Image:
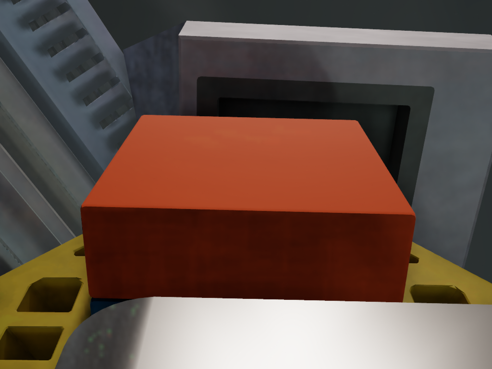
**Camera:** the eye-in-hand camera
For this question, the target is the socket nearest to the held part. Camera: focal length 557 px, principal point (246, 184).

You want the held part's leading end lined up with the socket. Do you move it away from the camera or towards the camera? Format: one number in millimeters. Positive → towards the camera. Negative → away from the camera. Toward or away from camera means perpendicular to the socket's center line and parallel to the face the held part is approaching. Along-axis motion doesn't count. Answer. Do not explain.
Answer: -5.4
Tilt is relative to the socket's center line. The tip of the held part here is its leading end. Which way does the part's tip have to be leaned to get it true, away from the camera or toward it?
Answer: Toward
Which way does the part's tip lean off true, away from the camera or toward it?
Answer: Away
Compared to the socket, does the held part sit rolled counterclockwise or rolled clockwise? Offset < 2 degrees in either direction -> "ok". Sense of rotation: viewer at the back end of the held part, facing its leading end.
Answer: ok
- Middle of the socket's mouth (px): (305, 187)
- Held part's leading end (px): (247, 214)
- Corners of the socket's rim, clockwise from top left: (217, 97), (411, 105), (381, 266), (213, 259)
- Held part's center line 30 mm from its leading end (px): (245, 272)
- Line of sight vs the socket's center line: 27 degrees
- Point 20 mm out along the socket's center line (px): (311, 219)
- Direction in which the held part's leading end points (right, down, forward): [0.01, -0.39, 0.92]
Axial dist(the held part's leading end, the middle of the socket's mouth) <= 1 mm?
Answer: No
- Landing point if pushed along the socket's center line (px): (247, 177)
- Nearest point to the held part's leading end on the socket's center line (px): (313, 225)
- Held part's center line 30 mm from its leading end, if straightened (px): (246, 279)
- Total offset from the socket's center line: 18.7 mm
